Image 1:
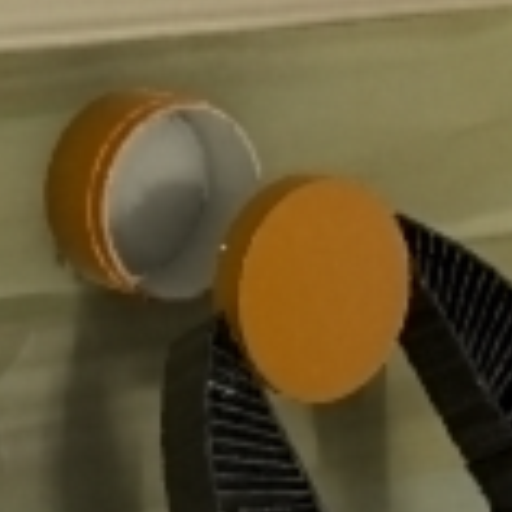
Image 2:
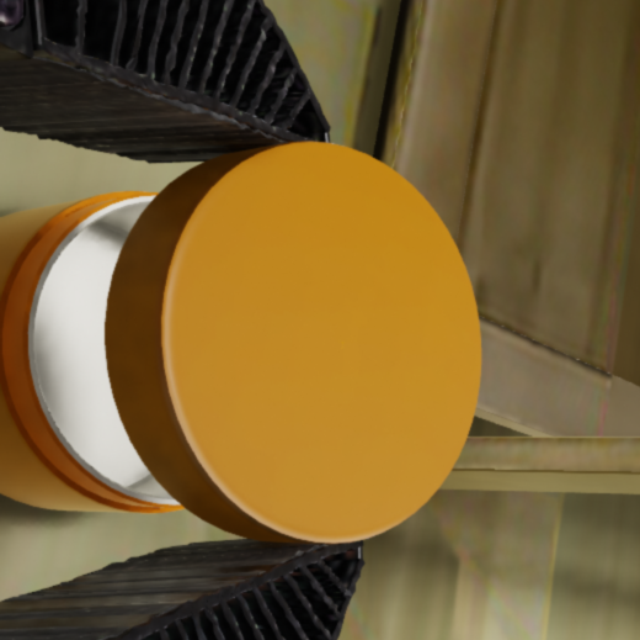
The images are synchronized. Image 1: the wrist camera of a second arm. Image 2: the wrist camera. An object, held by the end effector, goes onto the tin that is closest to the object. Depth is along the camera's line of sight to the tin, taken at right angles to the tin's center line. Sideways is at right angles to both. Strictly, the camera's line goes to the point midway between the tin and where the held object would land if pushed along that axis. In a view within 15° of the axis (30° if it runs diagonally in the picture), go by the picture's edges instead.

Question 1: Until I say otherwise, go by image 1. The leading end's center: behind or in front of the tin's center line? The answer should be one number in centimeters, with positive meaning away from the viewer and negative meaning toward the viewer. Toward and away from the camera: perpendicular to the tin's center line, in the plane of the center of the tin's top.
1.00

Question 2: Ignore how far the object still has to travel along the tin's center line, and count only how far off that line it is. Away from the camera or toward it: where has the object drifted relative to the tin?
Away from it
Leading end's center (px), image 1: [300, 282]
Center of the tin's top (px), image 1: [184, 201]
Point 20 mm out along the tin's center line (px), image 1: [227, 213]
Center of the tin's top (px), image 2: [180, 350]
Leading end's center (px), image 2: [286, 347]
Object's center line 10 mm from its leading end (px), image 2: [337, 344]
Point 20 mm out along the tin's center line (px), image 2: [262, 343]
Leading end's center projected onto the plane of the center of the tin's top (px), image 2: [93, 362]
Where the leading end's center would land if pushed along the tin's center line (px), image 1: [204, 253]

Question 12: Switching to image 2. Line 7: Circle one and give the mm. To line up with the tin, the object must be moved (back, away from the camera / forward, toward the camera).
Back, away from the camera, 14.8 mm

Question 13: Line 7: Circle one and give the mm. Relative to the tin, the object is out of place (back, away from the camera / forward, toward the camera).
Forward, toward the camera, 14.8 mm

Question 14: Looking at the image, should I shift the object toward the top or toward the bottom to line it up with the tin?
Shift it toward the top of the image.

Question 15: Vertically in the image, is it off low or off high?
Low
